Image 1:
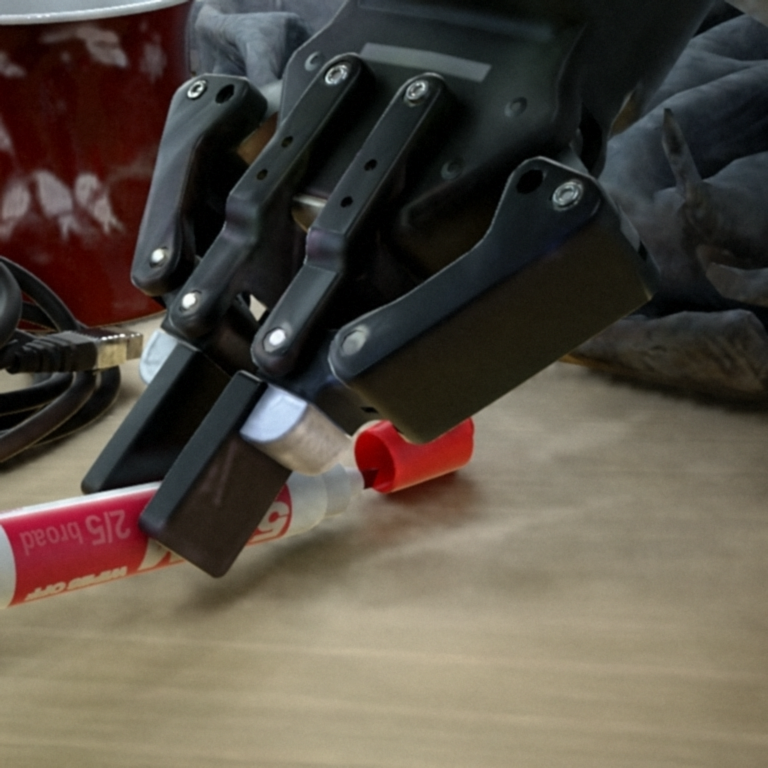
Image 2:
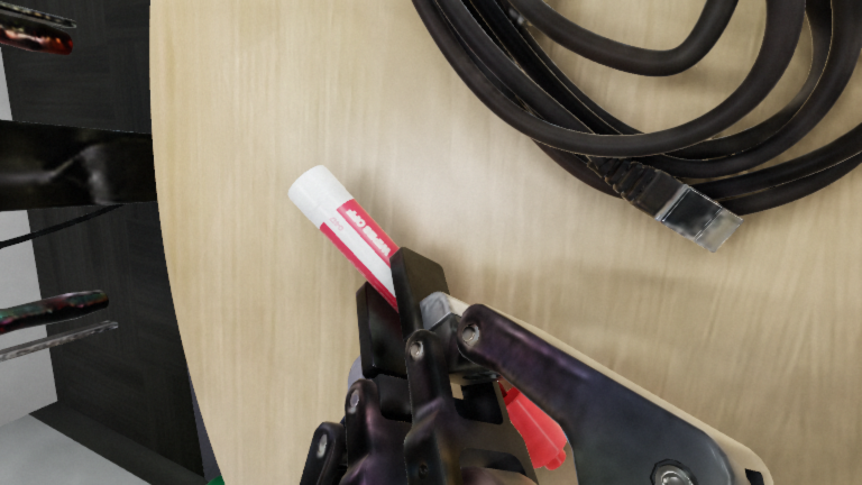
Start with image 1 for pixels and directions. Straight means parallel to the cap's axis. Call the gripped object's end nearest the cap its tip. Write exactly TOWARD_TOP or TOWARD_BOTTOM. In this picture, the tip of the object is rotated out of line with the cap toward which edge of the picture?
TOWARD_BOTTOM
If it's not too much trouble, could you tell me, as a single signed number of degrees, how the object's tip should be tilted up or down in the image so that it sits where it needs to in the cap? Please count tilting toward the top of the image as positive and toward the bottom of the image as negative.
+9°
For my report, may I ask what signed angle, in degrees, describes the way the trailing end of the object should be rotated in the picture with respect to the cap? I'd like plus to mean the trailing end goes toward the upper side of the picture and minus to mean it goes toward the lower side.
-9°
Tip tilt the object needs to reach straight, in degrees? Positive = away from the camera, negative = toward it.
-4°
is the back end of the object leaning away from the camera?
no
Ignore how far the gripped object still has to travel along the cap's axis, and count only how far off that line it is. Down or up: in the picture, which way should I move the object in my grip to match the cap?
up
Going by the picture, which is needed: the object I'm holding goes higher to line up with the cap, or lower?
higher
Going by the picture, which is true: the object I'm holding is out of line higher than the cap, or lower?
lower
